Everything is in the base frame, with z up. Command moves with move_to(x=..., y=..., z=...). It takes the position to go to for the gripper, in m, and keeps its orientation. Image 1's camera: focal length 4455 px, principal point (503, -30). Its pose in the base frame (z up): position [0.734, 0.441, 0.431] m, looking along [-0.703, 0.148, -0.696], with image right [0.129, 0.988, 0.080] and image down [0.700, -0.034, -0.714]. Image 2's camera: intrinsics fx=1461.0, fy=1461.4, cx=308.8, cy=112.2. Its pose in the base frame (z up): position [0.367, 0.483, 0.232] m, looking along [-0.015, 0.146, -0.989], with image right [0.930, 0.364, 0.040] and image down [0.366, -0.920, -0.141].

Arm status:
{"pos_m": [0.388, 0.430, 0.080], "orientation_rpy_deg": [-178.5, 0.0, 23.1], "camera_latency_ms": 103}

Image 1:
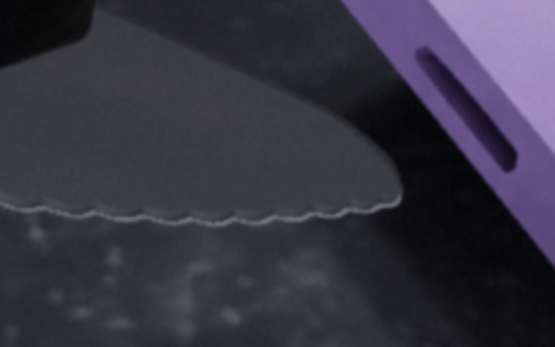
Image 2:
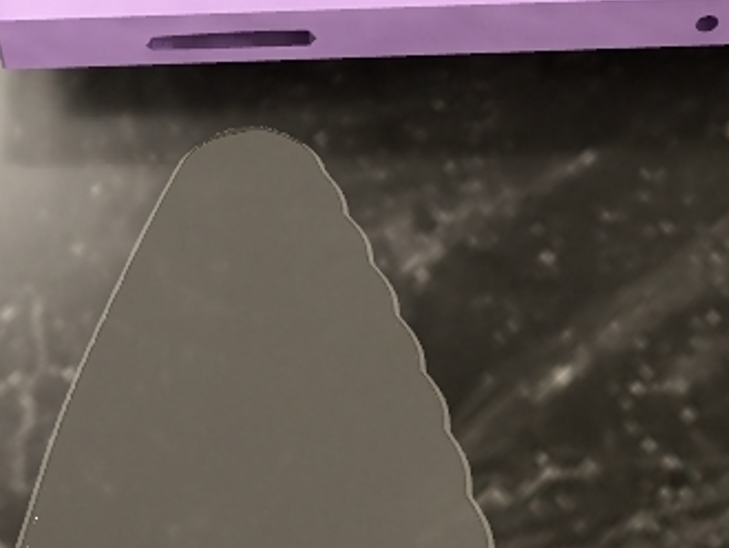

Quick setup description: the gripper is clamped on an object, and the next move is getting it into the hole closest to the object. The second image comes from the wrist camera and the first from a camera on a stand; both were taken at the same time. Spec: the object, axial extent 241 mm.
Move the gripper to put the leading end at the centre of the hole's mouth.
move_to(x=0.381, y=0.440, z=0.082)
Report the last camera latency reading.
103 ms
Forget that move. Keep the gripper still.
move_to(x=0.388, y=0.430, z=0.080)
